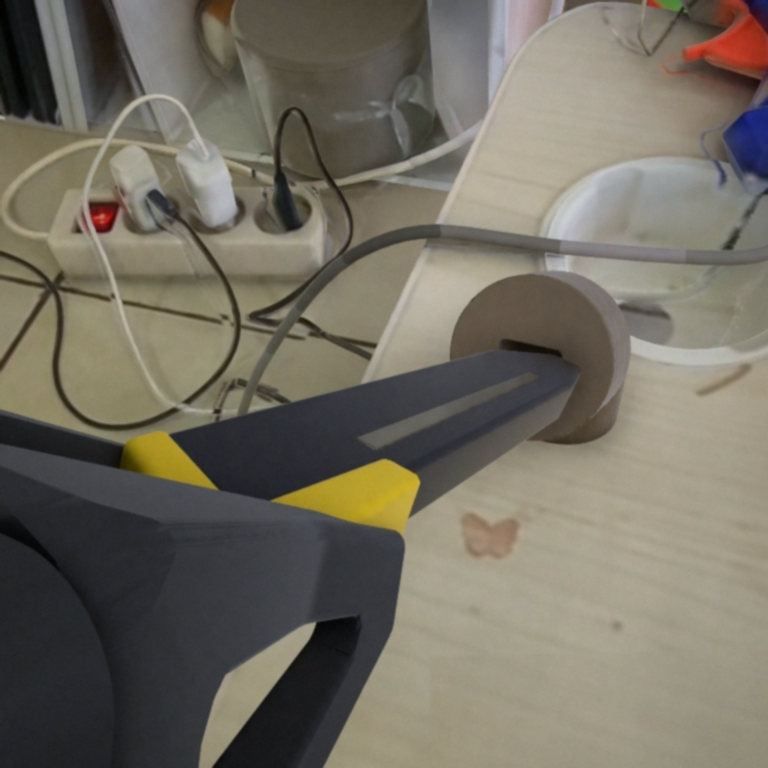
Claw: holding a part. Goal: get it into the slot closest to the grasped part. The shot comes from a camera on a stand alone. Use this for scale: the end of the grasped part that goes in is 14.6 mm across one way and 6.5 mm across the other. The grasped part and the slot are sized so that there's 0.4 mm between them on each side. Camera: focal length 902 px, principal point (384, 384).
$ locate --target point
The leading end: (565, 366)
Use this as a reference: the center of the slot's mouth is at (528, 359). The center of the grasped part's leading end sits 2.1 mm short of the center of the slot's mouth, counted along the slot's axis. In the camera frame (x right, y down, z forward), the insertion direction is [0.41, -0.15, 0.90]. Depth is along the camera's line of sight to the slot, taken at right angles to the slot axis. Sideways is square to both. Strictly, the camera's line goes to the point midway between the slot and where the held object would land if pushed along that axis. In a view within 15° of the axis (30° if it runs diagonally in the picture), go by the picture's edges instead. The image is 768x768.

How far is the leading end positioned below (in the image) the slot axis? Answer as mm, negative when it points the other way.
5.5

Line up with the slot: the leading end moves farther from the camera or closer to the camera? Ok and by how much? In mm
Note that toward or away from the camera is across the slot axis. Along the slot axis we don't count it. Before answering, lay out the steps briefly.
Leading end at (565, 366), slot at (528, 359)
Gap along the axis ≈ 2.1 mm
Pushed straight in, it lands at (567, 364)
Its miss has a component of 31.1 px closer to the camera
Scale that way ≈ 4.16 px/mm
Offset = 31.1 / 4.16 = 7.5 mm
=> Farther, 7.5 mm

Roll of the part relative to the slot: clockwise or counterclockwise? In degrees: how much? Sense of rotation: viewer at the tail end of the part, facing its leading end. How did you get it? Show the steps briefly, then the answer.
Across its leading end, its midline runs from (548, 358) to (582, 373)
Matched to the slot, that would run from (547, 361) to (583, 370)
So it's rolled about 10° clockwise
=> Clockwise, 10°

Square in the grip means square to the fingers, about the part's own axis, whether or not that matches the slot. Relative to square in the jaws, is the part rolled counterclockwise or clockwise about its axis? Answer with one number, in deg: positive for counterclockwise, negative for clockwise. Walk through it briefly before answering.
Across its leading end, its midline runs from (548, 358) to (582, 373)
Square in the fingers, that would run from (547, 362) to (583, 370)
So it's rolled about 11° clockwise
=> -11

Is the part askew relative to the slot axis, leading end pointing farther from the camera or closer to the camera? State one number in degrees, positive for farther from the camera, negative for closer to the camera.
-5

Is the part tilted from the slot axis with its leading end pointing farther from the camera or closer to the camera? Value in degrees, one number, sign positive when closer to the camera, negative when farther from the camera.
5
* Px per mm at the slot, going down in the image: 4.2
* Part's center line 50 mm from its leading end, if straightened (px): (502, 403)
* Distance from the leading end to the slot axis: 9.3 mm
